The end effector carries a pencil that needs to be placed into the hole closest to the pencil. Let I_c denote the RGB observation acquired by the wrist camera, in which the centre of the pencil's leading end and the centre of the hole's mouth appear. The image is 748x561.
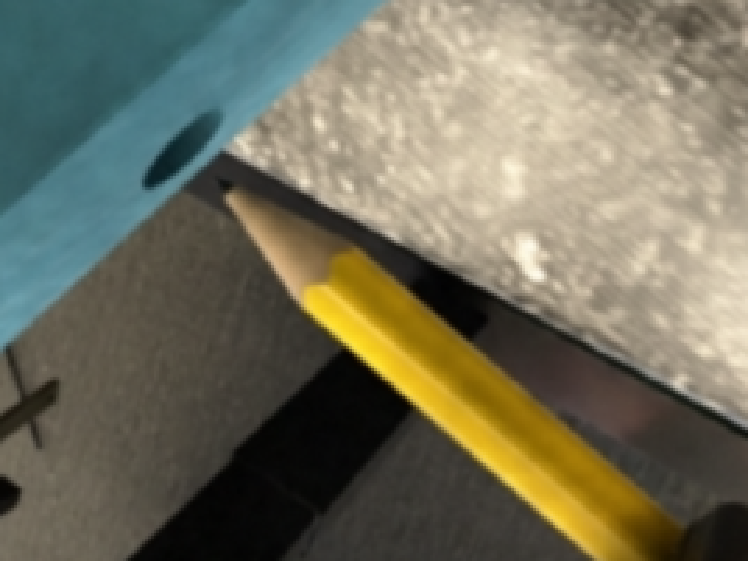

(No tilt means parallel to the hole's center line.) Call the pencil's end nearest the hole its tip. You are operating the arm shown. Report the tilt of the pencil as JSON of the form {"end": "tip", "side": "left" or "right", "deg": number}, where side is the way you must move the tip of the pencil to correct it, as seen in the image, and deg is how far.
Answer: {"end": "tip", "side": "right", "deg": 4}
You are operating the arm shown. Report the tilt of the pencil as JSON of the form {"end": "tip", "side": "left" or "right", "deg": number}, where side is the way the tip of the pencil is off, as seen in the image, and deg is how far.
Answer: {"end": "tip", "side": "left", "deg": 4}
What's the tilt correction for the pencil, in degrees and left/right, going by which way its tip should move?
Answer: 4° right
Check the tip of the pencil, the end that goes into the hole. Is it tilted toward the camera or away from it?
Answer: Toward the camera
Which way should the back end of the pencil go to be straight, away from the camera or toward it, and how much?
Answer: Toward the camera, 7 degrees.
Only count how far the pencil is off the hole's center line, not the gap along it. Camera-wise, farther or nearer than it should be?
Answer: Nearer
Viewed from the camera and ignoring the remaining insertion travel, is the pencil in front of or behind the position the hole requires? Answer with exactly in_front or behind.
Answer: in_front
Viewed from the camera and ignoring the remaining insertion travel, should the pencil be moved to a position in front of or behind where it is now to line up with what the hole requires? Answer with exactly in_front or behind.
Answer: behind
